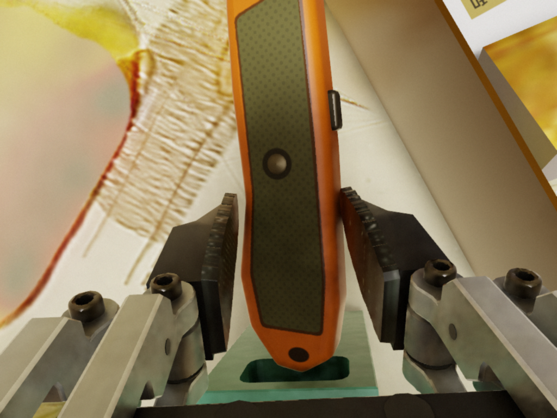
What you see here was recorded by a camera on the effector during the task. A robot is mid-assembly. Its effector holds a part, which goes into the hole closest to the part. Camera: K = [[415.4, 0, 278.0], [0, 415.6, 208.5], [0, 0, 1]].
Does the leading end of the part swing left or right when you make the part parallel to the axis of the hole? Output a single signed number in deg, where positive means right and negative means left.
1
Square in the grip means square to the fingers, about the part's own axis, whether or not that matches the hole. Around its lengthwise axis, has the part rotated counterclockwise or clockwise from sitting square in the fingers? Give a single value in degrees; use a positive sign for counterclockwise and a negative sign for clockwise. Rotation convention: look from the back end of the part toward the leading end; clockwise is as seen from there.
-22
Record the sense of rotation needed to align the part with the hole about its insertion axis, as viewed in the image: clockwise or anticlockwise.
anticlockwise
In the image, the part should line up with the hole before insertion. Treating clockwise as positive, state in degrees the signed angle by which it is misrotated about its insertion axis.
+13°
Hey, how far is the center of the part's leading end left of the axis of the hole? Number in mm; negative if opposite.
-2.4
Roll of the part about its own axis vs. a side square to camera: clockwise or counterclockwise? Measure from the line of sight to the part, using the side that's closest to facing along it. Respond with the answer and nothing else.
clockwise
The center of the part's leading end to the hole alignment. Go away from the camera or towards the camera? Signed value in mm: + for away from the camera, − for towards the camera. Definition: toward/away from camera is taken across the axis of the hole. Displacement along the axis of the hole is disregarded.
1.5
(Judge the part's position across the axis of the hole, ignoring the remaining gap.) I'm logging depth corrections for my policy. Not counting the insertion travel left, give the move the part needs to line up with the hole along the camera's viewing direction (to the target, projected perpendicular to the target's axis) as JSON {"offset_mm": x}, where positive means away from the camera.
{"offset_mm": 1.5}
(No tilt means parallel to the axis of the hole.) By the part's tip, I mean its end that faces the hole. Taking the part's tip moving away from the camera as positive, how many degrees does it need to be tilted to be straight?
-9°
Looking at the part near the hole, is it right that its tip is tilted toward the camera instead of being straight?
No
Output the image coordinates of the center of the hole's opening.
(295, 368)
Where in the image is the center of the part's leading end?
(301, 362)
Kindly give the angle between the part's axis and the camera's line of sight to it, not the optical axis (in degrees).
61°
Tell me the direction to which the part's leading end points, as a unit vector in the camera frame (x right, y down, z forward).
[0.08, 0.99, 0.15]
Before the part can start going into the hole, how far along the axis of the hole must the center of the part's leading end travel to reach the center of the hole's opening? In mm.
2.4 mm
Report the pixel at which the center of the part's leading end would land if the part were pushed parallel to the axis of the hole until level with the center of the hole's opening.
(302, 369)
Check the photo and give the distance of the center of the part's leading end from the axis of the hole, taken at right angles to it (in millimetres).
2.9 mm
